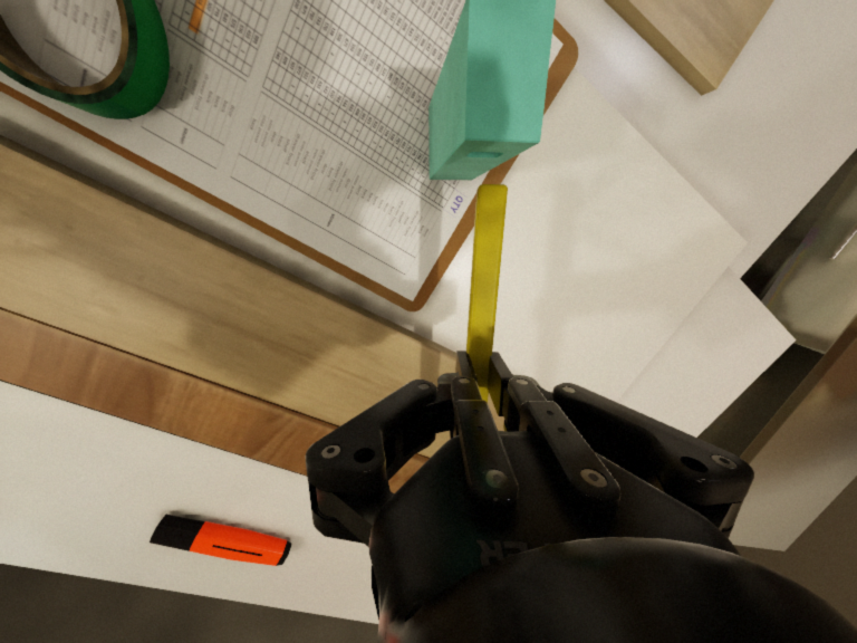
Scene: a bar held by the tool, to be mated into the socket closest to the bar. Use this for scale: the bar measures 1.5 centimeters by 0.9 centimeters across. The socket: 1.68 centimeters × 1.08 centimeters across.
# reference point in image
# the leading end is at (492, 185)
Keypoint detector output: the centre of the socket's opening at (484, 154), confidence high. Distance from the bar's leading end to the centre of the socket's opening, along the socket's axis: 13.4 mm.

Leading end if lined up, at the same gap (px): (483, 185)
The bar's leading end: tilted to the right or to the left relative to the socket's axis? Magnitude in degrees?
1° right
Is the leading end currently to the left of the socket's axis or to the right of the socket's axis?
Right
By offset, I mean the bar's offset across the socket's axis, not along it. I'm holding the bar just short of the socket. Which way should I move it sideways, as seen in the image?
Left.
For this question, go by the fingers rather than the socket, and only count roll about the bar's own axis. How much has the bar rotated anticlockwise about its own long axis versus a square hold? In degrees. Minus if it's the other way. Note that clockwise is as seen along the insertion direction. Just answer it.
1
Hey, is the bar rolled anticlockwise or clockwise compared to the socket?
Anticlockwise
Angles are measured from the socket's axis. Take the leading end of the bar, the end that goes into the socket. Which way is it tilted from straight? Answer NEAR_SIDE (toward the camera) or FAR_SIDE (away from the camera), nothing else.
FAR_SIDE
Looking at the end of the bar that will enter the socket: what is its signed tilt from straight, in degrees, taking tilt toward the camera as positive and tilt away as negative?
-4°
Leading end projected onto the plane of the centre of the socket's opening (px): (494, 155)
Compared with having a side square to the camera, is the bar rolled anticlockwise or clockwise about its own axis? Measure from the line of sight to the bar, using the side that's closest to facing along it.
Clockwise
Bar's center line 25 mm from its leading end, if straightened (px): (489, 236)
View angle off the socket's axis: 78°
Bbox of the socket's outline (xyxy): [465, 151, 505, 158]
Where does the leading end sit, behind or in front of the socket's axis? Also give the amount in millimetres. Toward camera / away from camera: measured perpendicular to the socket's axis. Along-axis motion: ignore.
Unclear from this view: somewhere between 3.0 mm in front and 7.0 mm behind. A closer look or another angle would help.
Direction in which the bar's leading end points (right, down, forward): [0.02, -0.96, -0.27]
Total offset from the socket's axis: 5.0 mm
